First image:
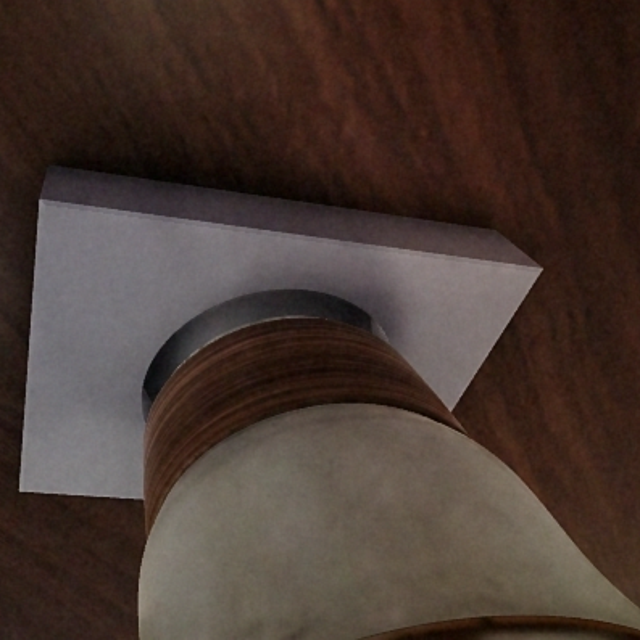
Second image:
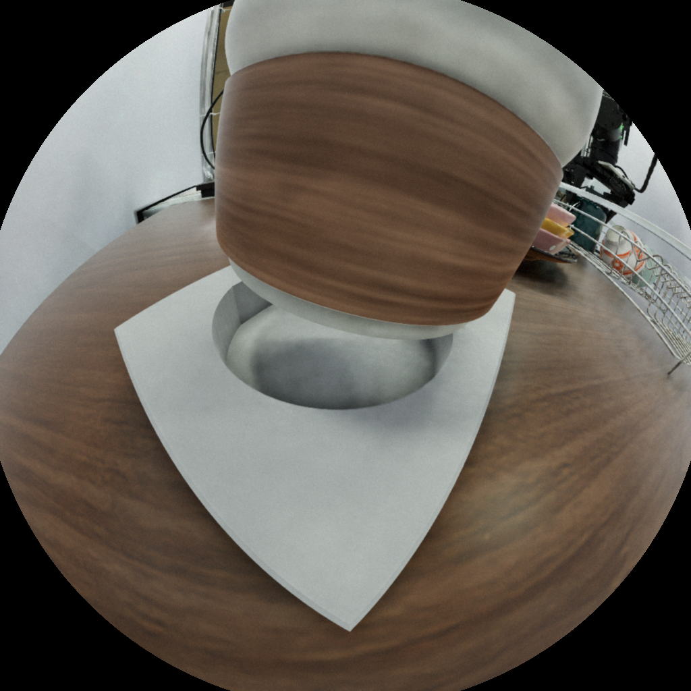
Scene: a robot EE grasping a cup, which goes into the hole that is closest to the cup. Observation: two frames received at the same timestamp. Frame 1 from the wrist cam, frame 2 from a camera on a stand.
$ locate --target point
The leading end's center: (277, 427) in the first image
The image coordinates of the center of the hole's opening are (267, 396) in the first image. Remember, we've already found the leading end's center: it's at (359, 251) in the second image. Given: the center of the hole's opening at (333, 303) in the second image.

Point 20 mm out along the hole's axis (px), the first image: (284, 449)
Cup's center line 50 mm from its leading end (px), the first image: (343, 601)
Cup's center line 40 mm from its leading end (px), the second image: (403, 98)
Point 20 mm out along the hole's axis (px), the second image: (337, 239)
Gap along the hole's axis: 17 mm
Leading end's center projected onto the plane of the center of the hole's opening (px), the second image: (353, 305)
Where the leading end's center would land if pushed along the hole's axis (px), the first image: (263, 382)
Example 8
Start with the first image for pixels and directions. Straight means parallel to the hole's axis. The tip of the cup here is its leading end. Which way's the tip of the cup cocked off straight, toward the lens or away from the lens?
Away
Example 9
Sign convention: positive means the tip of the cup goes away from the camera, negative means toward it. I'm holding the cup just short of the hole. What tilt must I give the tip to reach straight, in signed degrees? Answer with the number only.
-8
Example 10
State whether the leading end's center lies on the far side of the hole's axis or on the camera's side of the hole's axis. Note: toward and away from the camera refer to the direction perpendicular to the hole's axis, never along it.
Camera's side
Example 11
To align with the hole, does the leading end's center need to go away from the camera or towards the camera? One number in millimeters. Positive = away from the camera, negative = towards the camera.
6
